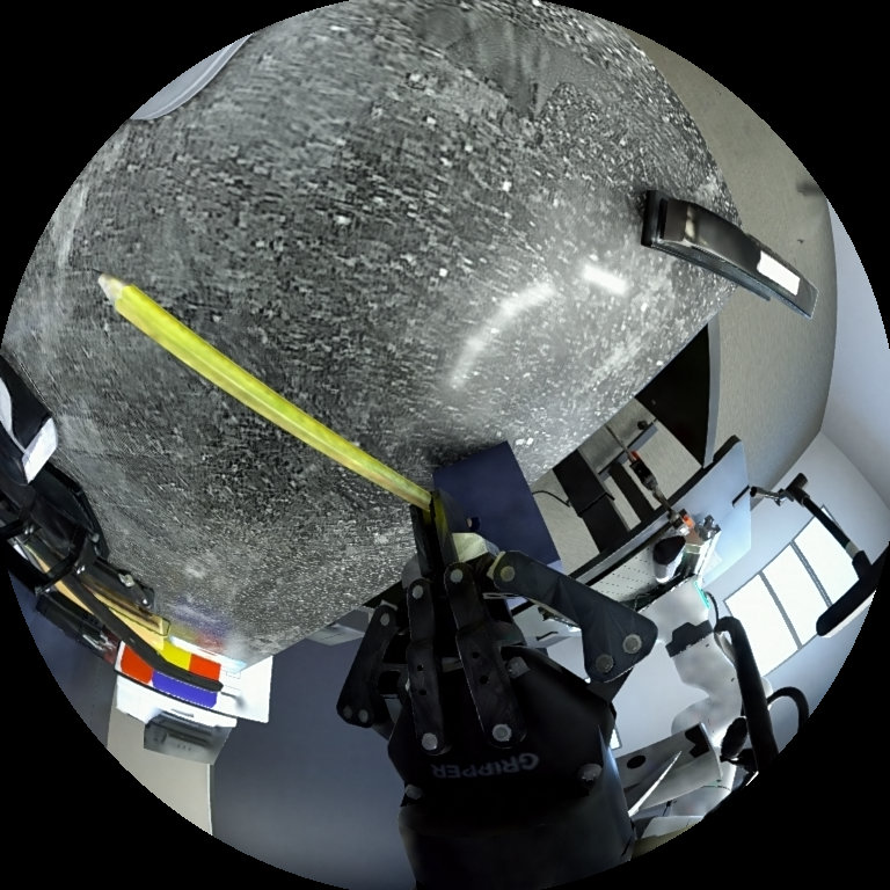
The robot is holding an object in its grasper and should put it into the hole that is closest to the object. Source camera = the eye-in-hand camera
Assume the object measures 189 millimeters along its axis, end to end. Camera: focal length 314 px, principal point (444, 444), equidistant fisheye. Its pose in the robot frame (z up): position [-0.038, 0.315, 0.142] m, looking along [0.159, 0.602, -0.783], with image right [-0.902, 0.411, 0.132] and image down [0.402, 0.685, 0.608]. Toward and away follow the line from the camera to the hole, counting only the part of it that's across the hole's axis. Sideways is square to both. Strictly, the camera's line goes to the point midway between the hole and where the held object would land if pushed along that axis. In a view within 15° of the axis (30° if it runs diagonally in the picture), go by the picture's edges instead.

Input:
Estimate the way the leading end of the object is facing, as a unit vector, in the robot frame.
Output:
[-0.17, 0.96, -0.22]

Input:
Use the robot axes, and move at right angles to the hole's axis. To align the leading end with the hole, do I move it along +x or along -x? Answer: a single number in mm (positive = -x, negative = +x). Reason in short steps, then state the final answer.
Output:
Move right ≈ 2.1 mm, along [-0.96, 0.00, -0.30]
Move farther from the camera ≈ 1.2 mm, along [0.30, 0.00, -0.96]
x: 2.1 × -0.96 + 1.2 × 0.3 = -1.7 mm
Answer: 1.7

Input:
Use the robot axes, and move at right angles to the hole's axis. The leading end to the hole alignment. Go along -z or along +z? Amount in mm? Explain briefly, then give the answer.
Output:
Move right ≈ 2.1 mm, along [-0.96, 0.00, -0.30]
Move farther from the camera ≈ 1.2 mm, along [0.30, 0.00, -0.96]
z: 2.1 × -0.3 + 1.2 × -0.96 = -1.8 mm
Answer: 1.8 mm -z

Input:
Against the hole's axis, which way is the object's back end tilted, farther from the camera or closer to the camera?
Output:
closer

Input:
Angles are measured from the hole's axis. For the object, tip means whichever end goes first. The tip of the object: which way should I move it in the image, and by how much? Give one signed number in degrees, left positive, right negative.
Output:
13°

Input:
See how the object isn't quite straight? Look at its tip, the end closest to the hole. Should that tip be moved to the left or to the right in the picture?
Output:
Left

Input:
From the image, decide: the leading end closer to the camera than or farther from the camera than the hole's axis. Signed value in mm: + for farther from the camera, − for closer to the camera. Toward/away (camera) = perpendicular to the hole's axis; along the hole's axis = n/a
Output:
-1.2

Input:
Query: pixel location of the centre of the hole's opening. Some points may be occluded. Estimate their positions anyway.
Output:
(472, 524)

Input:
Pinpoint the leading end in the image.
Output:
(467, 523)

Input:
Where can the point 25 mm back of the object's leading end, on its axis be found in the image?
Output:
(443, 510)

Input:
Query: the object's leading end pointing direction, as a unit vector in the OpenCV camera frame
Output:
[0.52, 0.45, 0.72]

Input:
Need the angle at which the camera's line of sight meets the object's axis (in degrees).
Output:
32

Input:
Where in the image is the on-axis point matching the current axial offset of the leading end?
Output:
(469, 520)

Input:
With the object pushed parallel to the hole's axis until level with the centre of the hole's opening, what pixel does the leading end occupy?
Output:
(469, 527)

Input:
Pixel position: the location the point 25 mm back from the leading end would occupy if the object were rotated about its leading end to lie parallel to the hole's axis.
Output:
(448, 497)
